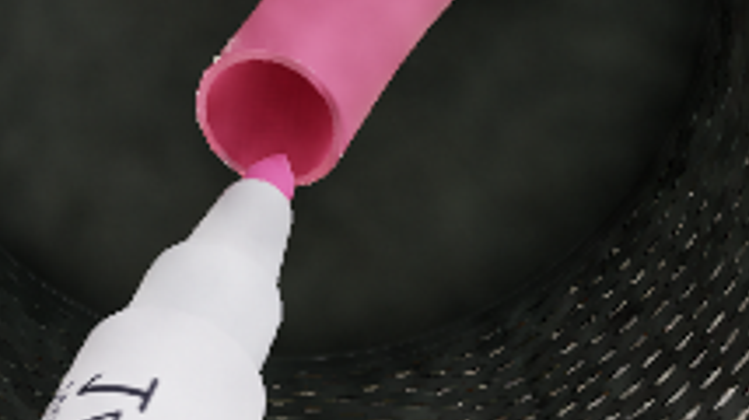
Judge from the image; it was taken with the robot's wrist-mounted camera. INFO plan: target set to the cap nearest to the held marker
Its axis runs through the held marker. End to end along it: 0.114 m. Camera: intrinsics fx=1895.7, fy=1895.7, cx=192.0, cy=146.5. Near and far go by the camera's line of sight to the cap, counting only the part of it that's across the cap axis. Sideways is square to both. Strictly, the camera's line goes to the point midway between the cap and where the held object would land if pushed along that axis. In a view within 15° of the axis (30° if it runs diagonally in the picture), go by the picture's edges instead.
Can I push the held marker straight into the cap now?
No. Tilt the held marker's rear end 5° to the left and 3° further from the camera, pivoting on its leading end. Move the held marker 2.1 mm to the left. Then push it straight in.
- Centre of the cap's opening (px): (269, 120)
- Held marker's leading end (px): (281, 158)
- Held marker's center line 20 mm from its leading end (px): (194, 339)
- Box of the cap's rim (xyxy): [205, 59, 334, 178]
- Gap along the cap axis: 2.9 mm
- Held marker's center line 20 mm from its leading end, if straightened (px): (162, 333)
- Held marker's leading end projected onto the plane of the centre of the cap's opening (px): (296, 136)
